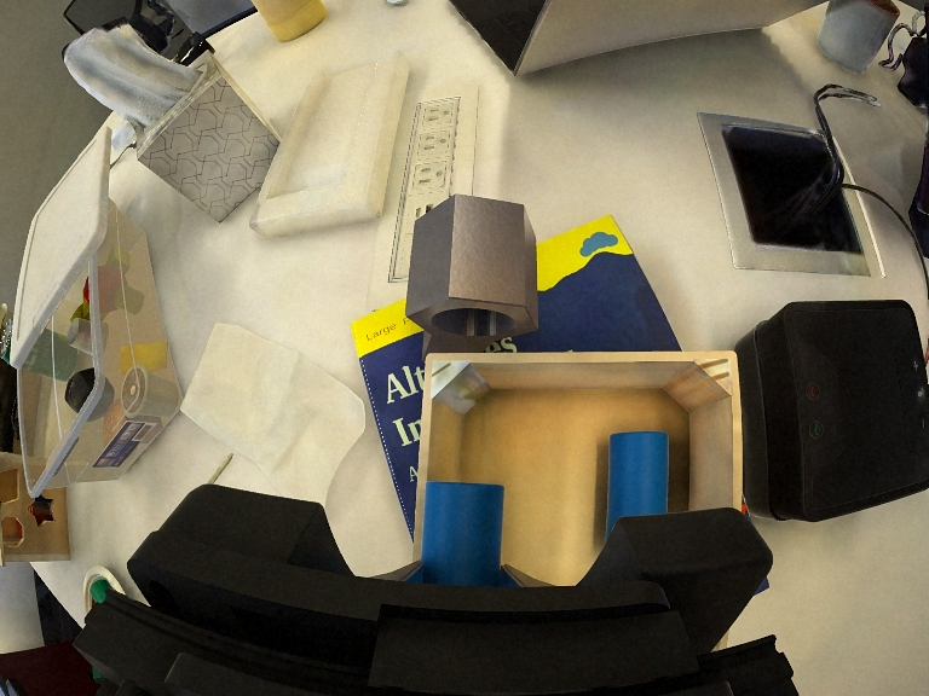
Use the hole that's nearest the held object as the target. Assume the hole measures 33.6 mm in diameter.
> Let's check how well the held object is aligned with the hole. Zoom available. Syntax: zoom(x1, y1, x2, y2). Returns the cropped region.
zoom(270, 240, 640, 610)
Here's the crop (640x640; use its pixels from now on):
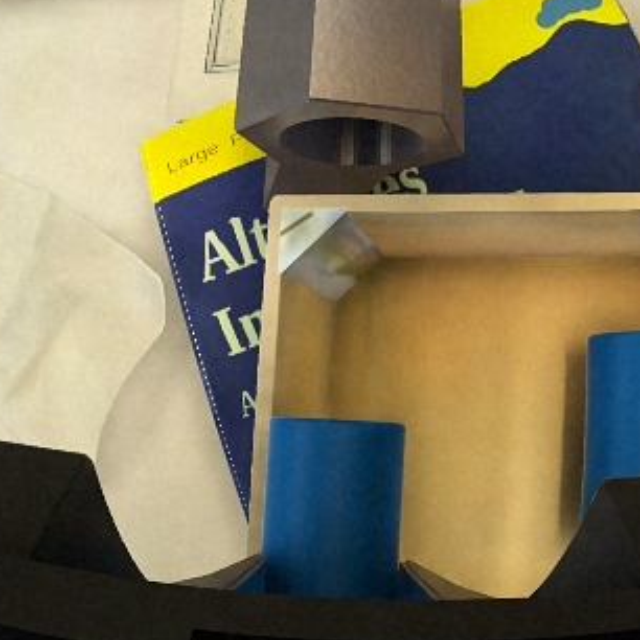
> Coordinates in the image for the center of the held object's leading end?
[337, 420]
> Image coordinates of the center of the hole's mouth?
[352, 143]
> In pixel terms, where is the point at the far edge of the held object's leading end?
[337, 420]
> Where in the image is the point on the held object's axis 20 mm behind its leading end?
[332, 511]
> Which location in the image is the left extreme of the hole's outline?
[277, 140]
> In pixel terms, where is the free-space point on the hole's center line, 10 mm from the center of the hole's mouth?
[350, 186]
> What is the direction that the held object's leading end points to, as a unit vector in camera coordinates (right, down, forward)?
[0.05, -0.94, 0.33]
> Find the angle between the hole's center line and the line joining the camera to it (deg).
71
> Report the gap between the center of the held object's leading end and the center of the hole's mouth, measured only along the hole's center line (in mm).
62
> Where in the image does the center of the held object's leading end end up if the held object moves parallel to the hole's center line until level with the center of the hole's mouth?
[349, 146]
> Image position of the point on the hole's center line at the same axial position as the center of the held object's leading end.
[340, 420]
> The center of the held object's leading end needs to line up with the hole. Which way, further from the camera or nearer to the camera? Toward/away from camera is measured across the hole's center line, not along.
Nearer
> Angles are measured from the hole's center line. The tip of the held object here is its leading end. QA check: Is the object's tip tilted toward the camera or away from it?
The tip is tilted 4° away from the camera.
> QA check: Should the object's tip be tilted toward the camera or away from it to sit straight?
The tip should be tilted 4° toward the camera.
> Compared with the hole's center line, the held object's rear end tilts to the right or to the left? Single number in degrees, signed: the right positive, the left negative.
0
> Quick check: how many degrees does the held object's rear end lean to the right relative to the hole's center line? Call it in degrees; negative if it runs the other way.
0
